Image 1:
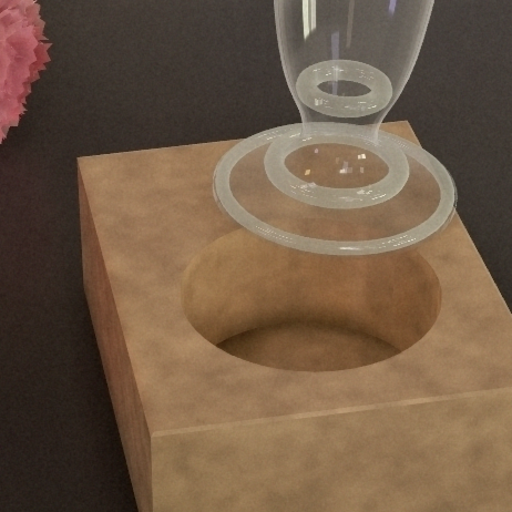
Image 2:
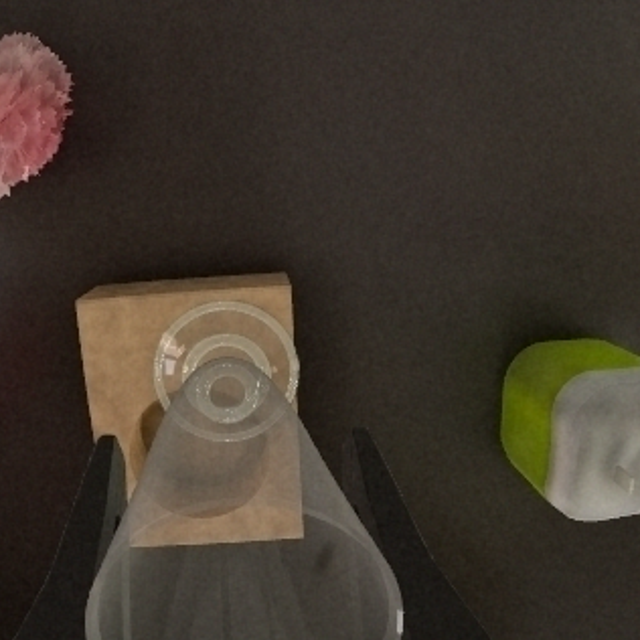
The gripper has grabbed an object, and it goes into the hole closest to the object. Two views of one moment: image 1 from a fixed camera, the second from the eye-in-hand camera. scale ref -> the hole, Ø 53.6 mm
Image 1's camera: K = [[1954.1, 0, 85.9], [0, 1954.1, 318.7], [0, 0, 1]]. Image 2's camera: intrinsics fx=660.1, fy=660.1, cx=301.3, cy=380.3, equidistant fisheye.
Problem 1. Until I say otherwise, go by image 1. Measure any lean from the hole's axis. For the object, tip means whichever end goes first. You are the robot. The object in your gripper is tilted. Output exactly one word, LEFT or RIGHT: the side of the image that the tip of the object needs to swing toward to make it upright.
RIGHT
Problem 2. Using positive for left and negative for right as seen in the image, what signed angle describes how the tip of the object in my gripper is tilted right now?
3°
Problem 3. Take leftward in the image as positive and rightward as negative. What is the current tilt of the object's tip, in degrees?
3°
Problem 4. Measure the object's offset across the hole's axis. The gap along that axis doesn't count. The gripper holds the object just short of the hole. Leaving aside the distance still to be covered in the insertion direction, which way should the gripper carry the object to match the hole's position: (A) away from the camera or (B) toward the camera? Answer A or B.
B
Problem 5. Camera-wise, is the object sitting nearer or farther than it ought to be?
farther
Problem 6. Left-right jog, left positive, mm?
4.3 mm
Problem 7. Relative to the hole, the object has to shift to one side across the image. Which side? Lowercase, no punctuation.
left
